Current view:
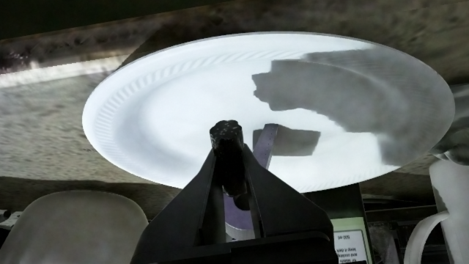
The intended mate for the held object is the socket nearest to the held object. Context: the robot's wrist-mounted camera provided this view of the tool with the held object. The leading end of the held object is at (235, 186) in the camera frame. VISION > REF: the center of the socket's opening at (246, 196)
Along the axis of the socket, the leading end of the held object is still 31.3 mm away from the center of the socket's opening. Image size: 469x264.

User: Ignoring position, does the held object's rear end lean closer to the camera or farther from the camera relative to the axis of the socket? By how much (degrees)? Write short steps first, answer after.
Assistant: Leading end at (235, 186)
30 mm back along its center line: (227, 142)
If it were straight, that would be at (233, 166)
The difference has a component of 27.7 px farther from the camera
At about 2.01 px/mm, that's 27.7 / 2.01 = 13.8 mm
Its rear end leans asin(13.8 / 30) = 27° that way, so its leading end points closer to the camera
Final answer: 27° farther
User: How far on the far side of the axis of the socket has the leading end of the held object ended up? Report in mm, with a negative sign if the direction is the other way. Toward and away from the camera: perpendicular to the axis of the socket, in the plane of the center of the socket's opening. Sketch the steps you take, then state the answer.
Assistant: Leading end at (235, 186), socket at (246, 196)
Gap along the axis ≈ 31.3 mm
Pushed straight in, it lands at (236, 202)
Its miss has a component of 4.9 px closer to the camera
Scale that way ≈ 1.63 px/mm
Offset = 4.9 / 1.63 = 3.0 mm
Final answer: -3.0
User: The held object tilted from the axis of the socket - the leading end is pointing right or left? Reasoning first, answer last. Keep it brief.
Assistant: Leading end at (235, 186)
30 mm back along its center line: (227, 142)
If it were straight, that would be at (233, 166)
The difference has a component of 4.5 px left
At about 2.16 px/mm, that's 4.5 / 2.16 = 2.1 mm
Its rear end leans asin(2.1 / 30) = 4° that way, so its leading end points right
Final answer: Right
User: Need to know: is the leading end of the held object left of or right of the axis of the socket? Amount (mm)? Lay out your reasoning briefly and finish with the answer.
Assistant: Leading end at (235, 186), socket at (246, 196)
Gap along the axis ≈ 31.3 mm
Pushed straight in, it lands at (236, 202)
Its miss has a component of 10.2 px left
Scale that way ≈ 1.66 px/mm
Offset = 10.2 / 1.66 = 6.1 mm
Final answer: 6.1 mm left
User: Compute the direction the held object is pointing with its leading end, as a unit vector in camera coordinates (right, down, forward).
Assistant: [0.12, 0.79, 0.60]
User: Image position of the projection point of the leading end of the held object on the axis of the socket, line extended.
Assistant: (246, 180)
